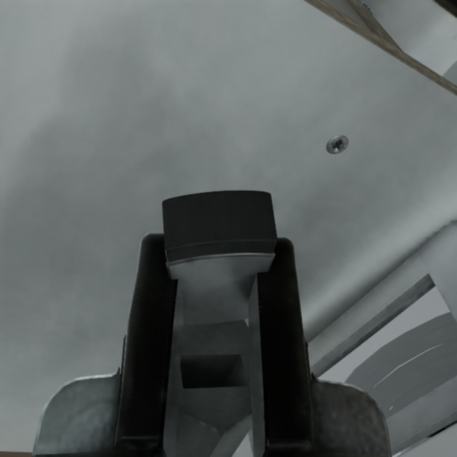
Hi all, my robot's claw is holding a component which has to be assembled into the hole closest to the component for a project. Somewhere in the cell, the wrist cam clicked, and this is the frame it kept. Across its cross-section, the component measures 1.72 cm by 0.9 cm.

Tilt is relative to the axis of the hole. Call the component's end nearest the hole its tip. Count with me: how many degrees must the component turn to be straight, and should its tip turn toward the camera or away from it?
26.6 degrees, toward the camera.

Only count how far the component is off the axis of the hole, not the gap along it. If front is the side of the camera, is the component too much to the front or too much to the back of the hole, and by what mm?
Too much to the back, 3 mm.

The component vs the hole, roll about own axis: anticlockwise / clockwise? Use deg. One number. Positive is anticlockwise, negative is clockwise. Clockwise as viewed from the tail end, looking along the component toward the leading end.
-0.9

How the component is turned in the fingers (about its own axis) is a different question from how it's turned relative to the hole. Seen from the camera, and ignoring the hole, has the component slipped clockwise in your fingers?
No

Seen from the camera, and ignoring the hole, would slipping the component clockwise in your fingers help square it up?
Yes

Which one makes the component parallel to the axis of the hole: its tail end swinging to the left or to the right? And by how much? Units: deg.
right, 3.3°
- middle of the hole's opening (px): [213, 370]
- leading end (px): [214, 305]
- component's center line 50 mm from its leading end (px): [218, 230]
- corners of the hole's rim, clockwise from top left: [179, 355], [240, 354], [247, 386], [183, 388]
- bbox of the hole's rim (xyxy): [179, 354, 247, 388]
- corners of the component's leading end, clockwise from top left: [182, 290], [242, 285], [246, 320], [184, 326]
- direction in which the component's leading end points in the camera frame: [-0.04, 0.38, 0.93]
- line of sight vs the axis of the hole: 32.7°
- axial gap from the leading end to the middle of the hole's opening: 23 mm
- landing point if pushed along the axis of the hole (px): [194, 353]
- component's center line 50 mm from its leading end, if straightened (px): [280, 142]
